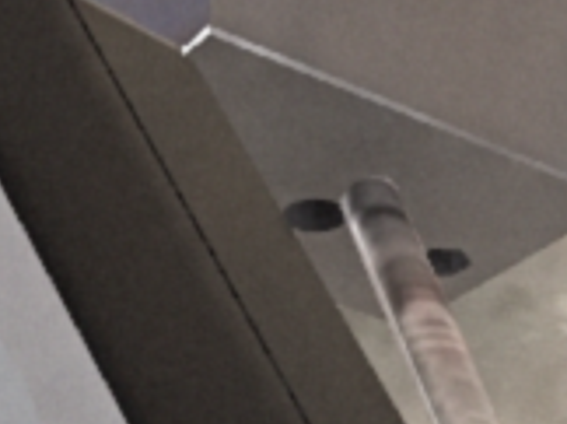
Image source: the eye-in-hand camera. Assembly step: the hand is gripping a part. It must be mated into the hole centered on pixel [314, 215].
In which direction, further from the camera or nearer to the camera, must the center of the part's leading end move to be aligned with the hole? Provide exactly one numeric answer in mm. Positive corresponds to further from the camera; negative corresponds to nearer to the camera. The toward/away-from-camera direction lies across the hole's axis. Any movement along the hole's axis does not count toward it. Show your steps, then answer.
Leading end at (369, 198), hole at (314, 215)
Gap along the axis ≈ 6.9 mm
Pushed straight in, it lands at (368, 147)
Its miss has a component of 67.7 px nearer to the camera
Scale that way ≈ 4.25 px/mm
Offset = 67.7 / 4.25 = 15.9 mm
Answer: 15.9

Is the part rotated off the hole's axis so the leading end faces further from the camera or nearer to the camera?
further

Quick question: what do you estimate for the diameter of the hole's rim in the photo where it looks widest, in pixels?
66 px

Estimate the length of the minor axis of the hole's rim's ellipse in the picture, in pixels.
33 px

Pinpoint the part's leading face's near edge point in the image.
(366, 176)

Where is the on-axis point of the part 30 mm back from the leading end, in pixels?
(446, 379)

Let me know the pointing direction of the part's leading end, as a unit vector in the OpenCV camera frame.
[-0.25, -0.66, 0.70]

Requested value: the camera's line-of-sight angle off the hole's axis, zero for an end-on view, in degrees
60 deg

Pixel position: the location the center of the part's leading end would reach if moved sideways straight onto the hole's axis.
(314, 265)
